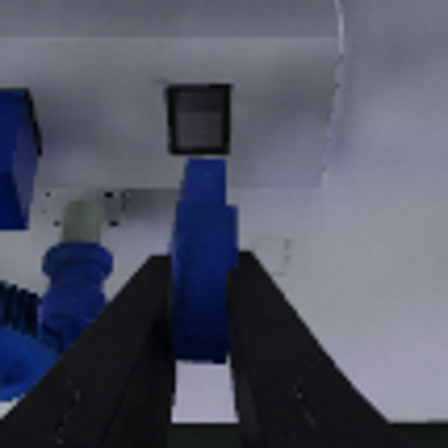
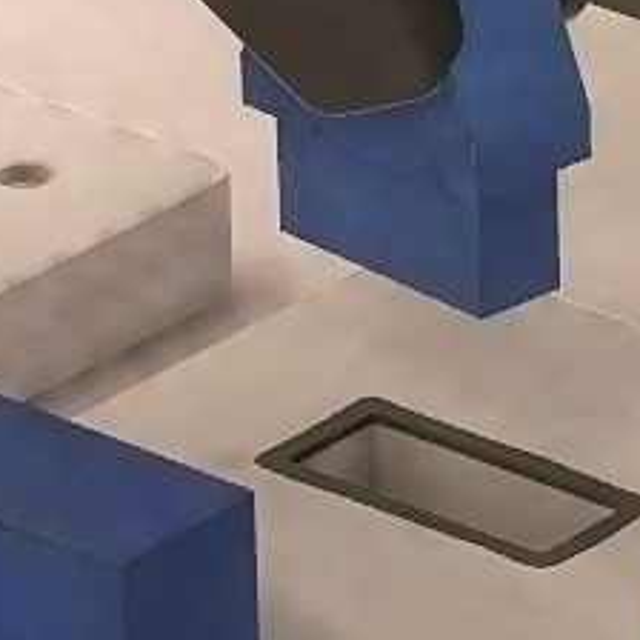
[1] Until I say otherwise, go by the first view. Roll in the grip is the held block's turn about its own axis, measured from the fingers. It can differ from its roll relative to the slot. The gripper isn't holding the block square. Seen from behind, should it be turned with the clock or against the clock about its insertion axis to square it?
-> It should be turned against the clock.
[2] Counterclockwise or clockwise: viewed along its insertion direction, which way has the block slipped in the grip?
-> It has slipped clockwise in the grip.
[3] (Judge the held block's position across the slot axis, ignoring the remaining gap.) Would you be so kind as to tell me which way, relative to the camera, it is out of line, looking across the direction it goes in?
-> Toward the camera
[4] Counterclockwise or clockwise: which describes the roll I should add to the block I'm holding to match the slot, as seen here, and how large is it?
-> Counterclockwise, 8°.
